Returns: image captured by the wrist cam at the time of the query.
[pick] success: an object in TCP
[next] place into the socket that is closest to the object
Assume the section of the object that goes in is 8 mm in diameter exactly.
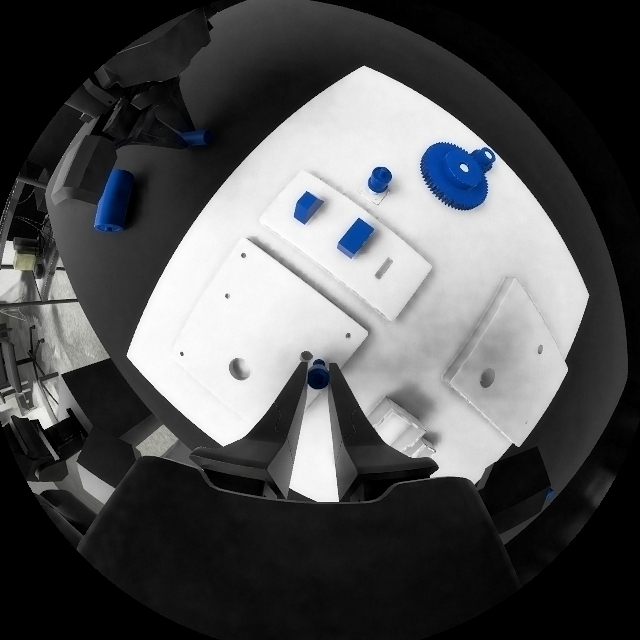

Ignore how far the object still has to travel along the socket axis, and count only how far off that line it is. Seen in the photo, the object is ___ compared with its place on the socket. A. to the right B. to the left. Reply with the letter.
A
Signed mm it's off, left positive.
-9.1 mm
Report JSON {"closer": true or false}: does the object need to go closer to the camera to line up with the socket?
{"closer": true}
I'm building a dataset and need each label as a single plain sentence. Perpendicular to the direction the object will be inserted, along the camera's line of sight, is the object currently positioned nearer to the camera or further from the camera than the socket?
It is positioned further from the camera.
